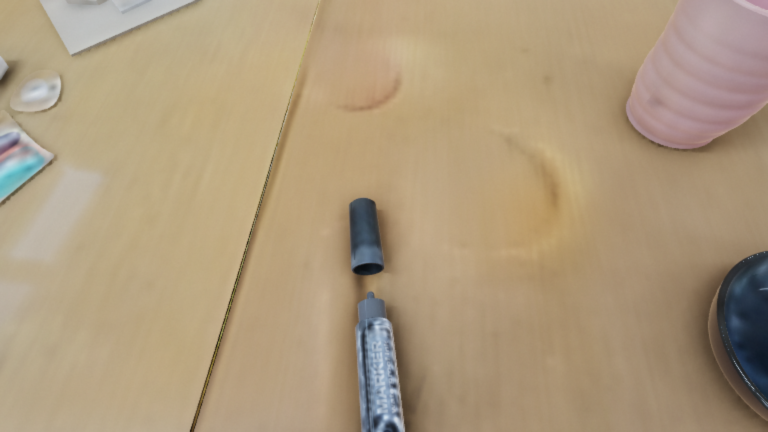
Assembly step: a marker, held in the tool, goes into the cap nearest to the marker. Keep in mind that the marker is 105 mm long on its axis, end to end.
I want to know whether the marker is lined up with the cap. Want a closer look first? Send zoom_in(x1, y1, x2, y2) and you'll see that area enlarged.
zoom_in(270, 240, 450, 420)
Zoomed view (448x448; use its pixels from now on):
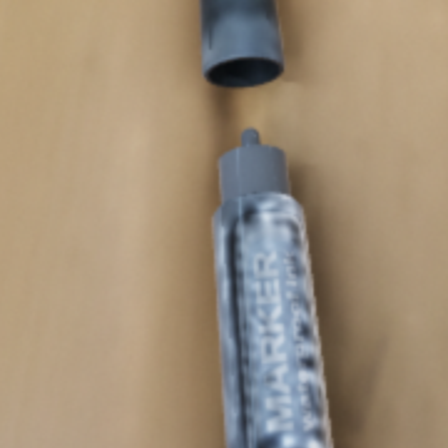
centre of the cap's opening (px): [244, 73]
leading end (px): [249, 128]
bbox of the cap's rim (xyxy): [209, 58, 279, 86]
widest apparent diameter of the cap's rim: 71 px
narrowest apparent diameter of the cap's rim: 27 px
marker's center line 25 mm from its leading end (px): [259, 240]
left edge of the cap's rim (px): [208, 76]
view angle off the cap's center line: 67.4°
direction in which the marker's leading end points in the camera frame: [-0.10, -0.80, 0.59]
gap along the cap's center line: 13.4 mm
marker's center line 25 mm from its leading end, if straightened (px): [260, 244]
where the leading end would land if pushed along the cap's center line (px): [244, 71]
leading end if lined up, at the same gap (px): [249, 129]

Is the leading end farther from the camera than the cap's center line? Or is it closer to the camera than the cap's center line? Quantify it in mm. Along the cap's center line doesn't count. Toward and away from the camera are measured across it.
0.6 mm closer

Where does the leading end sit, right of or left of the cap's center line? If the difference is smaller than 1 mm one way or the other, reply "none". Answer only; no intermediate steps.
none

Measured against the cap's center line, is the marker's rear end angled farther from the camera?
no

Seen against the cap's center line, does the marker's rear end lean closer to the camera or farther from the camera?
closer

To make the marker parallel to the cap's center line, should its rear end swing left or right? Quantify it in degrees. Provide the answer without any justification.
0.1° right
